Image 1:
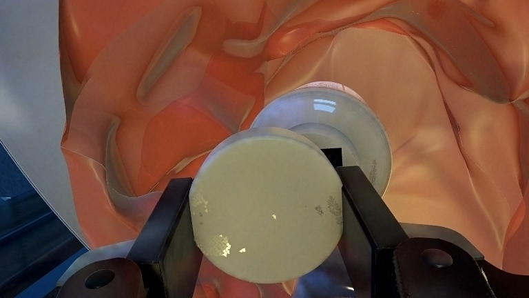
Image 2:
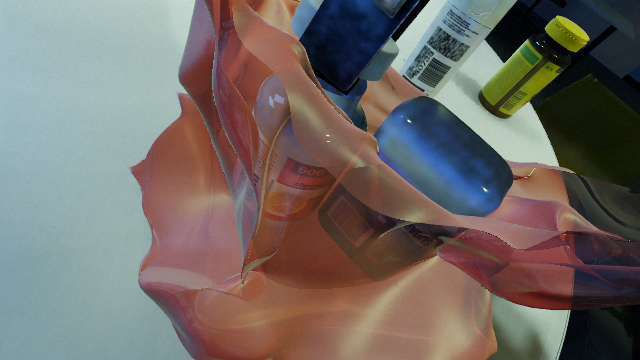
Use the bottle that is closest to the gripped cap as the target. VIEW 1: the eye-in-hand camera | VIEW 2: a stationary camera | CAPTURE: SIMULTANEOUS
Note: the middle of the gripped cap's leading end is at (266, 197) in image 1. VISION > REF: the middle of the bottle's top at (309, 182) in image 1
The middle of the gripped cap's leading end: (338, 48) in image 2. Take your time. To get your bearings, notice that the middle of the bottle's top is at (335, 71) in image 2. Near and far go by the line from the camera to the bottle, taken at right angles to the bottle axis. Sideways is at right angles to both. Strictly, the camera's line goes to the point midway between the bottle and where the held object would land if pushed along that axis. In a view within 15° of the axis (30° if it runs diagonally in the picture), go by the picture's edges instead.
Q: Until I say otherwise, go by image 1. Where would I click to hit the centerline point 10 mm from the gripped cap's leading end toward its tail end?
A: (267, 212)
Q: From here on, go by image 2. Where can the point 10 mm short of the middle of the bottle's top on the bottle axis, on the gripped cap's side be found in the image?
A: (345, 51)
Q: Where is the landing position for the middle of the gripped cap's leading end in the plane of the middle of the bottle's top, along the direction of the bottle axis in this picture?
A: (323, 79)
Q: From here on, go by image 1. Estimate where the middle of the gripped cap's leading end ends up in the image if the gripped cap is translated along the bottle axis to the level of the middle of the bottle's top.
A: (276, 180)
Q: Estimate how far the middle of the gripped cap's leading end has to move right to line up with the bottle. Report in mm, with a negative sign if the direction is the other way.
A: 9.8
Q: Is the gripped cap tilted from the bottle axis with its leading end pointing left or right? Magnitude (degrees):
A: 11° left
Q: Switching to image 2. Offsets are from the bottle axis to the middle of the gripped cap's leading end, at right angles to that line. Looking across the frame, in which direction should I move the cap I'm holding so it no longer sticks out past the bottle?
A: To the right.
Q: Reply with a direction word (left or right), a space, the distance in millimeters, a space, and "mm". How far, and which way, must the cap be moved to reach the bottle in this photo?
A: right 2.9 mm
